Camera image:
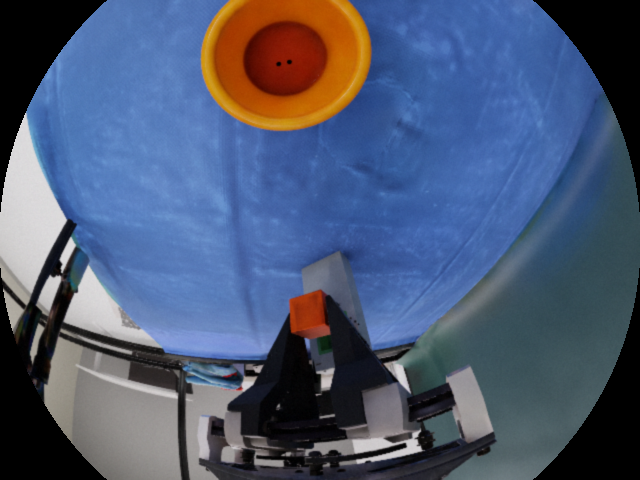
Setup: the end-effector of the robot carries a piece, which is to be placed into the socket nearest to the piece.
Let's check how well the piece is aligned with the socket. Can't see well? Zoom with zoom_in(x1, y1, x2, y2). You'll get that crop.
zoom_in(280, 270, 400, 390)
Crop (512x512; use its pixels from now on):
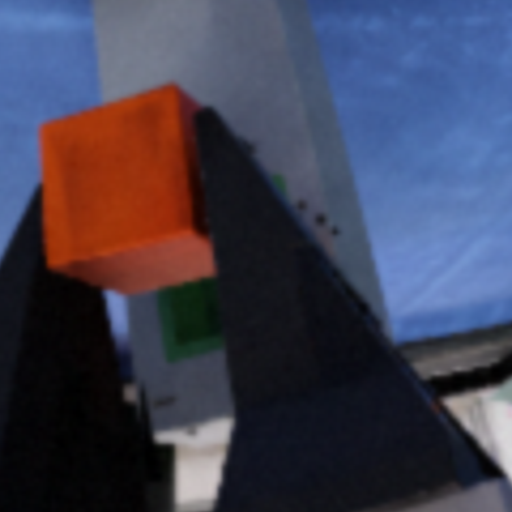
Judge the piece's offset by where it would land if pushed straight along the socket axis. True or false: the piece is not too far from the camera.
True
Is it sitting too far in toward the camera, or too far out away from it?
Too far in toward the camera
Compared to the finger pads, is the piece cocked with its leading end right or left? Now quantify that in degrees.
0°
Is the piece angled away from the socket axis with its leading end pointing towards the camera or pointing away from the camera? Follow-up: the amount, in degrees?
Away, 5°
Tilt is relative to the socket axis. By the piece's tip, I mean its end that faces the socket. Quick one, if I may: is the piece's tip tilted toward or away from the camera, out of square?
Away
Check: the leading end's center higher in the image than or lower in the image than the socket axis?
Higher
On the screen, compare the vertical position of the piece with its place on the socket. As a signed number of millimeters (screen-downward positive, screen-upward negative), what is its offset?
-5.3 mm
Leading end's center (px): [179, 215]
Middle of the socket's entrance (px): [224, 269]
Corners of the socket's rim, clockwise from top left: [160, 230], [271, 189], [297, 310], [177, 346]
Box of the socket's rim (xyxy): [160, 189, 297, 346]
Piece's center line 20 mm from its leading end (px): [124, 183]
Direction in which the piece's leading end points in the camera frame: [0.44, 0.54, 0.72]
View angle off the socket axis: 31°
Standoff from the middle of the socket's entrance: 27.5 mm
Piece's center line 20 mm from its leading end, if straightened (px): [115, 180]
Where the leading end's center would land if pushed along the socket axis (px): [250, 251]
